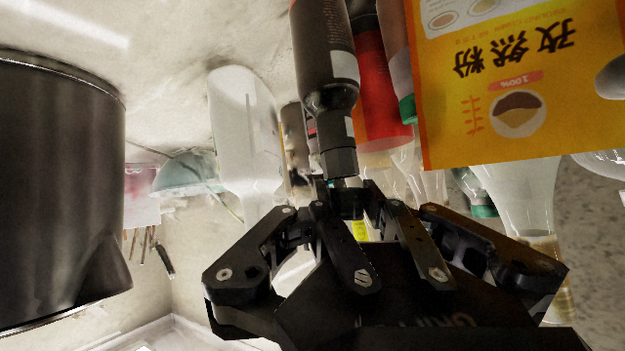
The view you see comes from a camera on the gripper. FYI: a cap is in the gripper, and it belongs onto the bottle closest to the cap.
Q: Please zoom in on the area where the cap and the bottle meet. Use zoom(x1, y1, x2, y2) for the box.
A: zoom(280, 140, 380, 240)
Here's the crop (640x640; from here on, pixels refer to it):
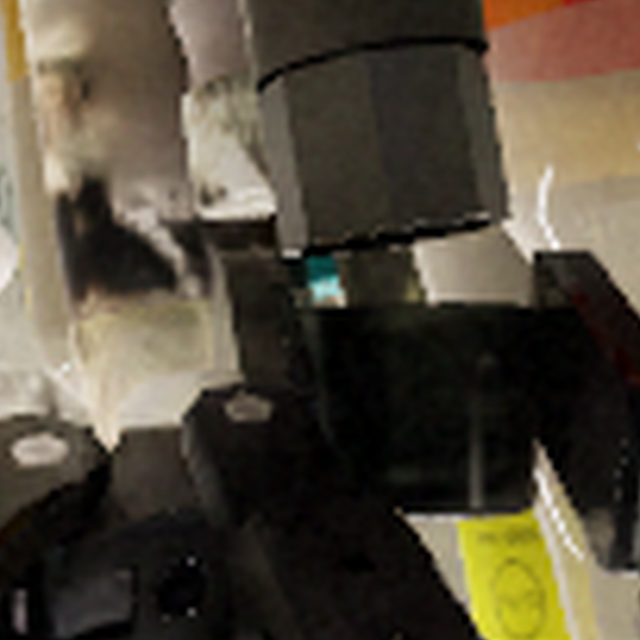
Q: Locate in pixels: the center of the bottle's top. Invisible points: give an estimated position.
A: [396, 238]
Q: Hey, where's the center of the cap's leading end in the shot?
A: [395, 309]
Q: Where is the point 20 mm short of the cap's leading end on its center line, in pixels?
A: [401, 474]
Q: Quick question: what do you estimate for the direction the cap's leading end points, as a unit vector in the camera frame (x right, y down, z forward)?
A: [-0.02, -0.99, 0.11]
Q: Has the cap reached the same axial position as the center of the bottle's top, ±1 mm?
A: no
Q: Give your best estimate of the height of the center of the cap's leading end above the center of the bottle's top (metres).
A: 0.0087 m
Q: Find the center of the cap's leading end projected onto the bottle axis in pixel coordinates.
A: [407, 307]
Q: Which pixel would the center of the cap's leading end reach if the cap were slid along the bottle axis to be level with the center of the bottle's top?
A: [383, 240]
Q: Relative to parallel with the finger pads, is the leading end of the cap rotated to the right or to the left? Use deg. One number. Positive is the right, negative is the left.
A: -1
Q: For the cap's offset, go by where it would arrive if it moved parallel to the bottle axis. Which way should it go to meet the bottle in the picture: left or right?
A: Right
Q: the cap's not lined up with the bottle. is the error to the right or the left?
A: to the left
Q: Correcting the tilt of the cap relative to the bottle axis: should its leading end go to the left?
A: yes
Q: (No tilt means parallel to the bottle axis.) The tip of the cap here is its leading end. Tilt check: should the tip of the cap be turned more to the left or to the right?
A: left
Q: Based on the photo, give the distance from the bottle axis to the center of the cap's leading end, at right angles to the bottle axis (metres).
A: 0.0016 m
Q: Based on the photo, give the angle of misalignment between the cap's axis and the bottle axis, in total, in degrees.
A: 7°
